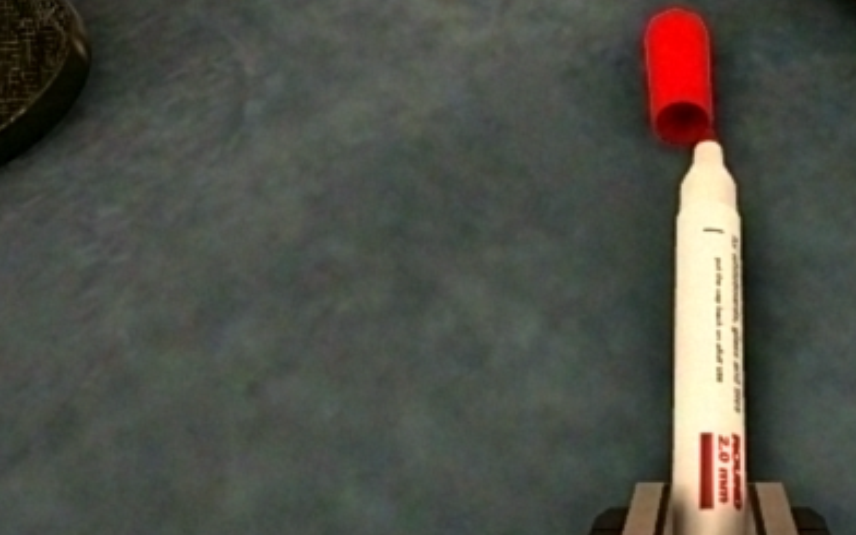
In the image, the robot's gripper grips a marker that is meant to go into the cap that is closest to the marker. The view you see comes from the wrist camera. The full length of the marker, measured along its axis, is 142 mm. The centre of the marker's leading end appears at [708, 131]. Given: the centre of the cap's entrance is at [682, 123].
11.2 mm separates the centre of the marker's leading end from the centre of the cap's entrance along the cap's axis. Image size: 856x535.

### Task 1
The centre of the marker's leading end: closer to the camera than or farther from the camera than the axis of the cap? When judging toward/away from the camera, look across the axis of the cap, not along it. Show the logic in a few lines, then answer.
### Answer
Leading end at [708, 131], cap at [682, 123]
Gap along the axis ≈ 11.2 mm
Pushed straight in, it lands at [705, 97]
Its miss has a component of 23.9 px closer to the camera
Scale that way ≈ 3.16 px/mm
Offset = 23.9 / 3.16 = 7.6 mm
Final answer: closer
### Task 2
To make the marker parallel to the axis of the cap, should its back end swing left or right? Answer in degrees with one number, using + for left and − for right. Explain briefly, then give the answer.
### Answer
Leading end at [708, 131]
50 mm back along its center line: [708, 310]
If it were straight, that would be at [723, 302]
The difference has a component of 15.2 px left
At about 4.57 px/mm, that's 15.2 / 4.57 = 3.3 mm
Its back end leans asin(3.3 / 50) = 4° that way, so its leading end points right
Final answer: -4
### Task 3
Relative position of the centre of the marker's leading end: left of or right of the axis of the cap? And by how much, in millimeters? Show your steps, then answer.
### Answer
Leading end at [708, 131], cap at [682, 123]
Gap along the axis ≈ 11.2 mm
Pushed straight in, it lands at [705, 97]
Its miss has a component of 24.4 px right
Scale that way ≈ 3.96 px/mm
Offset = 24.4 / 3.96 = 6.2 mm
Final answer: right, 6.2 mm
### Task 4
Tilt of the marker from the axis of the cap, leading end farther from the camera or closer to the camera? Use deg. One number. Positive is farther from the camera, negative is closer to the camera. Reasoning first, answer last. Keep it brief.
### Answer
Leading end at [708, 131]
50 mm back along its center line: [708, 310]
If it were straight, that would be at [723, 302]
The difference has a component of 7.4 px farther from the camera
At about 2.63 px/mm, that's 7.4 / 2.63 = 2.8 mm
Its back end leans asin(2.8 / 50) = 3° that way, so its leading end points closer to the camera
Final answer: -3
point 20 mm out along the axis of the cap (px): [687, 183]
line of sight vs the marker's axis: 47°
